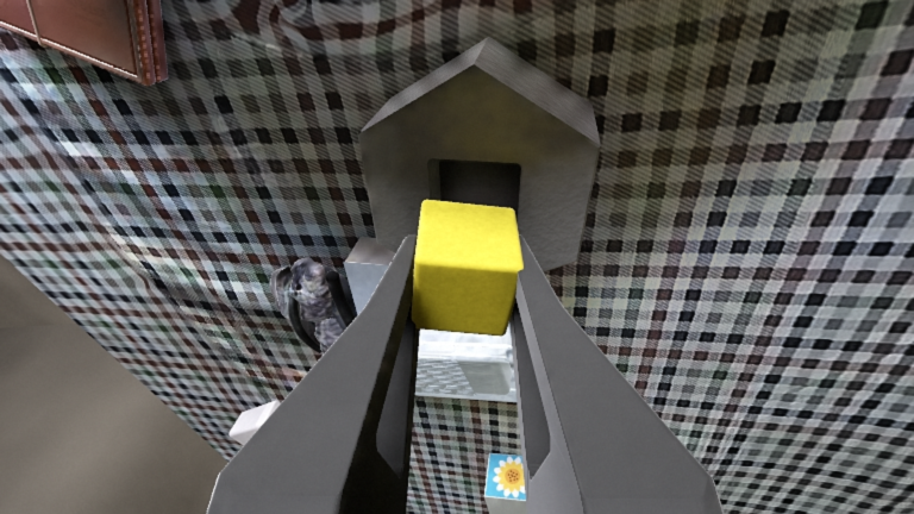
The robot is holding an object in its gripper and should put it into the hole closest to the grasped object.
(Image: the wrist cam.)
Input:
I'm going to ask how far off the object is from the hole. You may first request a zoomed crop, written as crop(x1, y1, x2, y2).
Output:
crop(360, 110, 600, 350)
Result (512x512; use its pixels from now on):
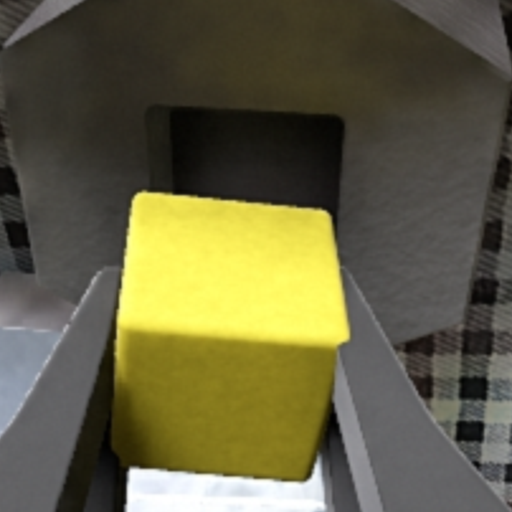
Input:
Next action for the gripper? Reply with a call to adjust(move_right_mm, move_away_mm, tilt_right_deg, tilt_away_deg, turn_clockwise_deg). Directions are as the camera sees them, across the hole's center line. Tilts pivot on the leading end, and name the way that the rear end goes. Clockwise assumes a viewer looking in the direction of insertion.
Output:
adjust(-0.1, -2.2, -9, -1, -8)
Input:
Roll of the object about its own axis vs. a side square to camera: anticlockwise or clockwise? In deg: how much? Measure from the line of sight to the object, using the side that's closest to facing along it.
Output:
clockwise, 6 deg
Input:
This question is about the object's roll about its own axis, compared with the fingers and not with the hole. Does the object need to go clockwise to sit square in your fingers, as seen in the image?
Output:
No
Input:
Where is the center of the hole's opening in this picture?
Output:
(243, 197)
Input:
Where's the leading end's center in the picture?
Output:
(222, 273)
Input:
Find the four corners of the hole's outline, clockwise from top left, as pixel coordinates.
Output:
(143, 104), (345, 115), (333, 281), (156, 266)
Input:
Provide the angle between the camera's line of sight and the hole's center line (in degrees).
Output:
32 deg
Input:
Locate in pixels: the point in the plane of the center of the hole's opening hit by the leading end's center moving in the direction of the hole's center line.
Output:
(240, 208)
